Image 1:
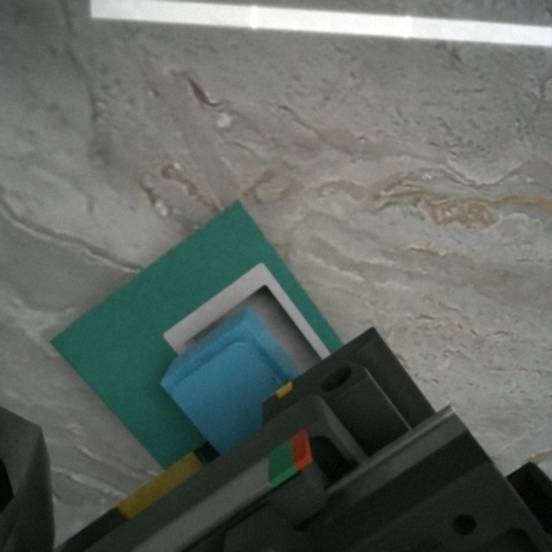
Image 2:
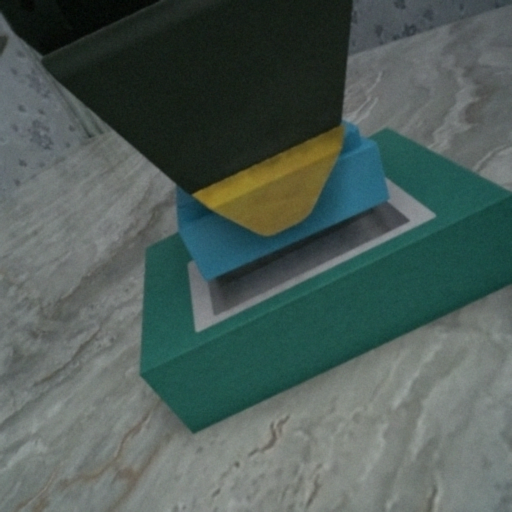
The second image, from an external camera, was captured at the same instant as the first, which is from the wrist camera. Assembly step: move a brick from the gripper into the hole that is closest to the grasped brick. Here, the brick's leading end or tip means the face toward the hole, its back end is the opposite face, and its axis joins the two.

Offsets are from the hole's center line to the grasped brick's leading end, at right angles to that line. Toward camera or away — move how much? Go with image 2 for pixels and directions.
6.0 mm toward the camera.
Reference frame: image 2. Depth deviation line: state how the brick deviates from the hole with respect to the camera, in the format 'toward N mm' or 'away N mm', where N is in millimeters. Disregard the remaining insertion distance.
away 6.0 mm
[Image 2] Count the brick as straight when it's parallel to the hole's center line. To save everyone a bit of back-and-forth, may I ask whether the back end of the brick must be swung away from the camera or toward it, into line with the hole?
Toward
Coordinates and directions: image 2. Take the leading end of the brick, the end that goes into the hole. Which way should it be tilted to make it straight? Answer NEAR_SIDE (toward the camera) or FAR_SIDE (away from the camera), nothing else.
FAR_SIDE
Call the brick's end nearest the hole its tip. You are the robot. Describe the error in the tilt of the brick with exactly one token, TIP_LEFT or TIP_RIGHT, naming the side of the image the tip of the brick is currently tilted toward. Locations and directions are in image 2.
TIP_LEFT
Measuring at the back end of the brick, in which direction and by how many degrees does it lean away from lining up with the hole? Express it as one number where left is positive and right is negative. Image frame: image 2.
-3°
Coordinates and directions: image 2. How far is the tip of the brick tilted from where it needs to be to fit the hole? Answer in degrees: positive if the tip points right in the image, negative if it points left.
-3°
